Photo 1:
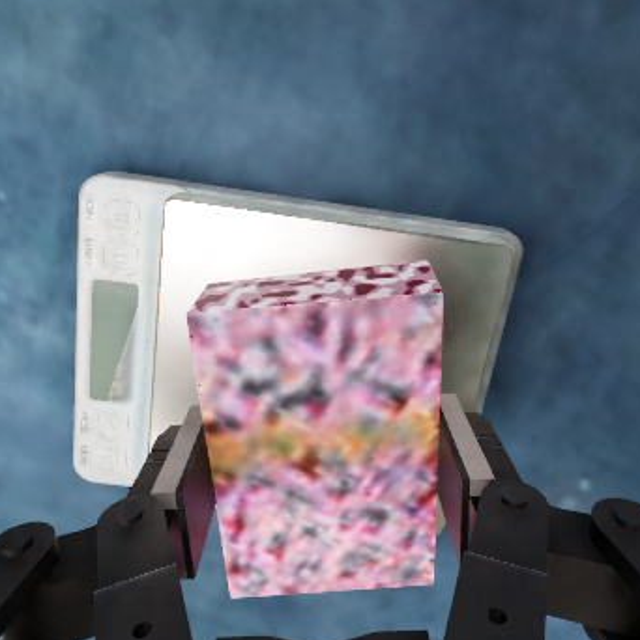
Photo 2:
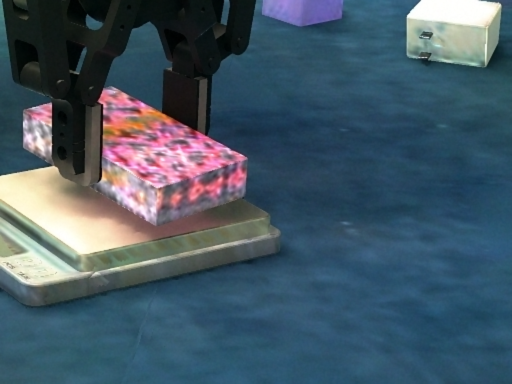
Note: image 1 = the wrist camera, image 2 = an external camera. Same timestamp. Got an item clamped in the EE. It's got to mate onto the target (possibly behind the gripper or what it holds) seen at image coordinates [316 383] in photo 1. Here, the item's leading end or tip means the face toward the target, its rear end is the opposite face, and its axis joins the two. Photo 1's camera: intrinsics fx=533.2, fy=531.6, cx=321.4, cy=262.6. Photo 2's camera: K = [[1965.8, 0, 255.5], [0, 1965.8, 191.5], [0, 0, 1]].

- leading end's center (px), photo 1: (324, 418)
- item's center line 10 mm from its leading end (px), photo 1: (324, 443)
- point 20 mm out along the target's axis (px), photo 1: (315, 420)
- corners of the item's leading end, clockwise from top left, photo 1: (199, 273), (427, 259), (423, 534), (243, 543)
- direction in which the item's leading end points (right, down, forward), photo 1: [-0.01, -0.38, 0.92]
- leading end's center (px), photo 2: (130, 171)
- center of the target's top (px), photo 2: (120, 197)
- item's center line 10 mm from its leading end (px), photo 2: (133, 151)
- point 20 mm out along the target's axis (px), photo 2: (121, 156)
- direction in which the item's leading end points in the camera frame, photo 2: [-0.14, 0.90, 0.42]
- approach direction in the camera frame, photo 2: [-0.05, 0.93, 0.36]
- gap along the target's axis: 13 mm
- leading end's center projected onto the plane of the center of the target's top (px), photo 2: (130, 199)
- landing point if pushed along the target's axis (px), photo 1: (324, 394)

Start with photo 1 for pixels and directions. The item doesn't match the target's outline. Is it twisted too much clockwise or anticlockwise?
anticlockwise

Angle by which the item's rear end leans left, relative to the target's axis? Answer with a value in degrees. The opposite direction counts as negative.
-1

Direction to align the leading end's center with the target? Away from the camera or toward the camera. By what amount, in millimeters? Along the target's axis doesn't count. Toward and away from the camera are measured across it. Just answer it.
toward, 4 mm

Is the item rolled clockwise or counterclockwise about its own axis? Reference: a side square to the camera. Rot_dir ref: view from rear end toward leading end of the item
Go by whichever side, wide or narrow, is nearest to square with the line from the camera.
counterclockwise

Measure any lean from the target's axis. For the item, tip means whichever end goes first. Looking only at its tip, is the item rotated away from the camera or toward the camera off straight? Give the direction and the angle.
Toward the camera, 6°

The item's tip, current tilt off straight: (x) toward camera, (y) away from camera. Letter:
x

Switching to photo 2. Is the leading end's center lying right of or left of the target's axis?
right

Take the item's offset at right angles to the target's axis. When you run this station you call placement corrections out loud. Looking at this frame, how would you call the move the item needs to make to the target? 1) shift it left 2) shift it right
1
